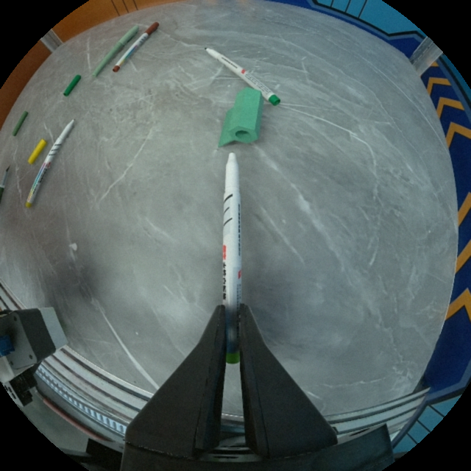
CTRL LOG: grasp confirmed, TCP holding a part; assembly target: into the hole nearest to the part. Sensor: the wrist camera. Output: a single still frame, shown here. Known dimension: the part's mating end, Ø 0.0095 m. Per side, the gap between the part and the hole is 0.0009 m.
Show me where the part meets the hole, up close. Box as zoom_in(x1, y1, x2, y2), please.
zoom_in(200, 110, 300, 210)
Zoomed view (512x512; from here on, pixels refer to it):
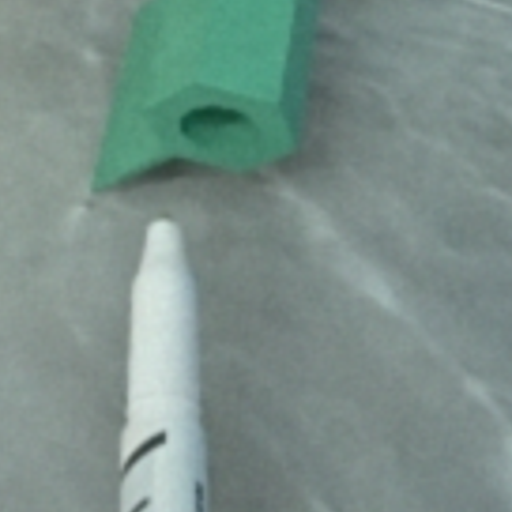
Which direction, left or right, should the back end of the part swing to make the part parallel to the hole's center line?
left
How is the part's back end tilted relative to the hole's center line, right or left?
right
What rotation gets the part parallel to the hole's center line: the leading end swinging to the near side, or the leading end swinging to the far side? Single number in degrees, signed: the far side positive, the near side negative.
-8
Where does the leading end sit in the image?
(164,214)
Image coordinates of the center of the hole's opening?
(220,130)
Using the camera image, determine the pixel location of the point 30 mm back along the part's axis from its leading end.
(163,416)
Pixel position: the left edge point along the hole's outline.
(180,122)
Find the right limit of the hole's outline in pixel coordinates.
(260,138)
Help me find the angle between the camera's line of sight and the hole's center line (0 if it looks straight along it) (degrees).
55 deg
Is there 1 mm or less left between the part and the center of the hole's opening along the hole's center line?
no
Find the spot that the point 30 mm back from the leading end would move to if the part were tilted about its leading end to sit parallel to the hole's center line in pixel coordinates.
(123,424)
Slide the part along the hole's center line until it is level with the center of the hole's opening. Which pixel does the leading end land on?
(184,121)
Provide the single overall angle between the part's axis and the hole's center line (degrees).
12 deg
